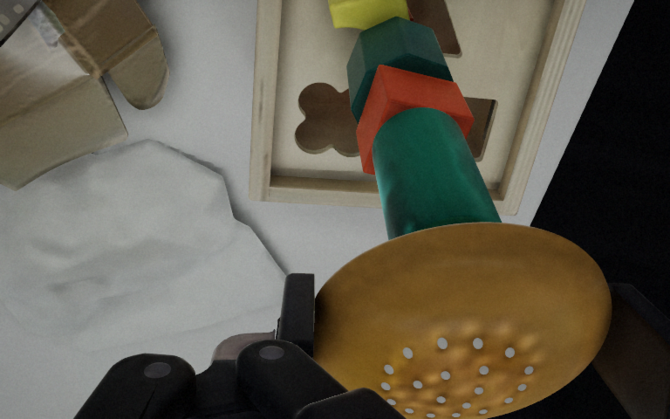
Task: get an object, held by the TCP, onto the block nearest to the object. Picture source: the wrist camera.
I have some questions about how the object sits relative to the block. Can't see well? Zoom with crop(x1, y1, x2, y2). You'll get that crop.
crop(240, 10, 640, 410)
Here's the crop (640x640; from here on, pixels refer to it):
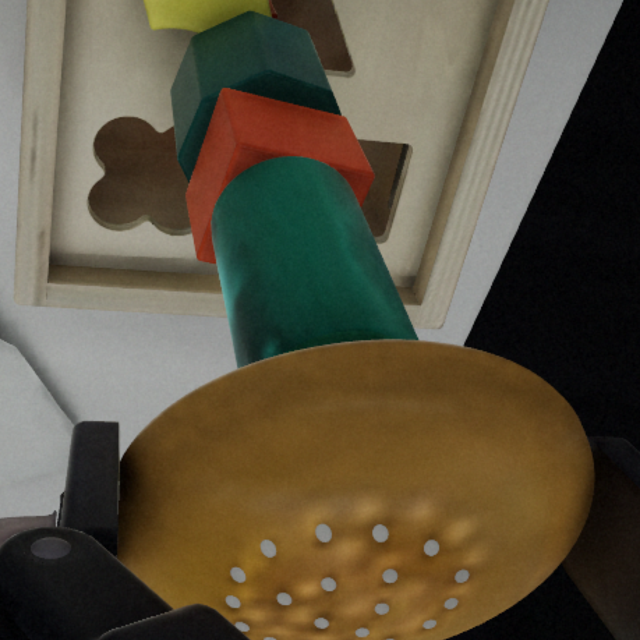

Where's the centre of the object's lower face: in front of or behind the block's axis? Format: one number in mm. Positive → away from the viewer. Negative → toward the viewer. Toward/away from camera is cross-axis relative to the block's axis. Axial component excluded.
2.7

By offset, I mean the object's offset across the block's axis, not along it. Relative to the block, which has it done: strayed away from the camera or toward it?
away

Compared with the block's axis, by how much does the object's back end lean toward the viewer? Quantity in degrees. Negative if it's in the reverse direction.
-12

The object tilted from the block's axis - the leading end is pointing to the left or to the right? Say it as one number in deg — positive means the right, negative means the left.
4

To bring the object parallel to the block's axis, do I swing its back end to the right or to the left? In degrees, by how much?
4° right

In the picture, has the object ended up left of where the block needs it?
Yes

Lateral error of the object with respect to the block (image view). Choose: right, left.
Left
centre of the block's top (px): (343, 406)
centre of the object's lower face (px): (340, 489)
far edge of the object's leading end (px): (377, 594)
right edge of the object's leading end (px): (581, 438)
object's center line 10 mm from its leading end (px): (352, 547)
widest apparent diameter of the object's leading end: 475 px
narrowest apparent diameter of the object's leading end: 260 px
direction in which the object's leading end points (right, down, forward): [-0.05, -0.74, 0.68]
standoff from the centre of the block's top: 14.9 mm
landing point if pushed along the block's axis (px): (322, 425)
